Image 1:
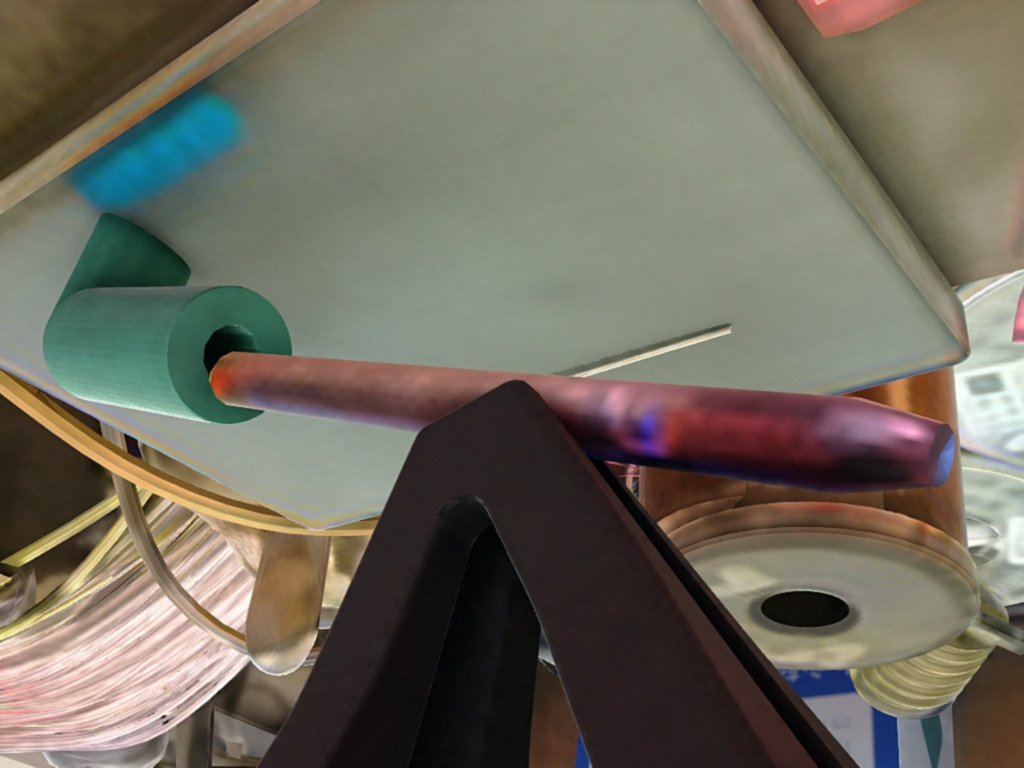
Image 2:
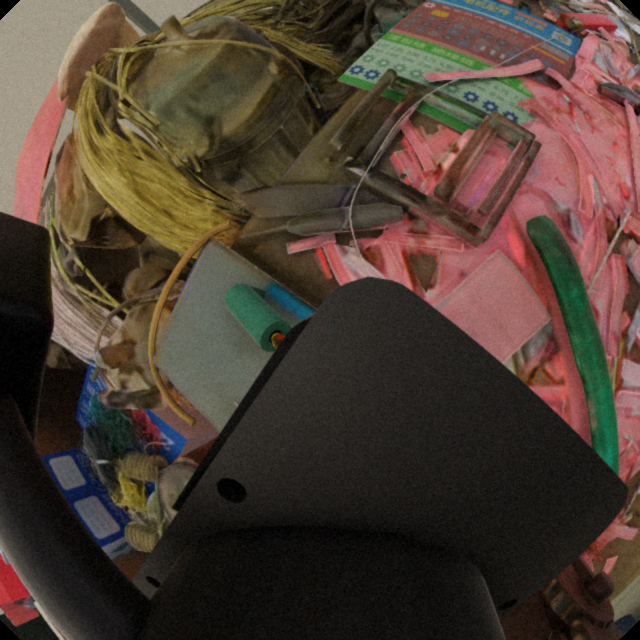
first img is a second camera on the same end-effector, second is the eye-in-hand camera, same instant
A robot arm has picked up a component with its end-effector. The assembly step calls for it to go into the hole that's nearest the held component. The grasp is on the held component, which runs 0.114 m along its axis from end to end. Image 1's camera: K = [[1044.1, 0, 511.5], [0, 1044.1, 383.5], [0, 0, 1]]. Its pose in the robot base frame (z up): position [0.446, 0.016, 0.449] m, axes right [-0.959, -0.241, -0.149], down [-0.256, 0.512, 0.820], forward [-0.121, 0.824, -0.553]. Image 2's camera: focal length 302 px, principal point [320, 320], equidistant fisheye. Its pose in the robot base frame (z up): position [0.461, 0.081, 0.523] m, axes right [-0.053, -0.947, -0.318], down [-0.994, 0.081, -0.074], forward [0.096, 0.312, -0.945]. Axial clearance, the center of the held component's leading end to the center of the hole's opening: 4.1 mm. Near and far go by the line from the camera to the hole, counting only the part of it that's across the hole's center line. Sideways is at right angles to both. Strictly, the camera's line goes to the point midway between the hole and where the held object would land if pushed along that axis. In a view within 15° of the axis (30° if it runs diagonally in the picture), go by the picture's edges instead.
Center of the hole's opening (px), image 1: [232, 355]
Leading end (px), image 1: [224, 377]
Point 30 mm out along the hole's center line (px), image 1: [336, 364]
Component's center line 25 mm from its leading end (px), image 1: [314, 387]
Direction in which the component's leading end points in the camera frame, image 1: [-0.70, -0.06, 0.71]
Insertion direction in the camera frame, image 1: [-0.69, -0.06, 0.72]
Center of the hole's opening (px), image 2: [276, 336]
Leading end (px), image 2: [275, 337]
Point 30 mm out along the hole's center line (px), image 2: [304, 365]
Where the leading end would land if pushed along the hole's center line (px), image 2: [271, 333]
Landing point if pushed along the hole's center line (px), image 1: [212, 376]
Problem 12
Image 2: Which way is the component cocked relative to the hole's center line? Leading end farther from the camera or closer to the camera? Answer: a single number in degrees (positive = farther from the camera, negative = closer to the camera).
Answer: -1
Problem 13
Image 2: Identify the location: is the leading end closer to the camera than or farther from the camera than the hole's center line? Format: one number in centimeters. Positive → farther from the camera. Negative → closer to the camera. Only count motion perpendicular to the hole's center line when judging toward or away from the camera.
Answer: -0.5
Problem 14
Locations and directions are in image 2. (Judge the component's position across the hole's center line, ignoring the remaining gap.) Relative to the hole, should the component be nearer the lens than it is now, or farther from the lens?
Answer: Farther
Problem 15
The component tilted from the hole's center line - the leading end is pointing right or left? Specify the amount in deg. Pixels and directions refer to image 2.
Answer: 1° right
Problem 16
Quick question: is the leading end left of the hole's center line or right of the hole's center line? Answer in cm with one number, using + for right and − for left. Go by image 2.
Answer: 0.0
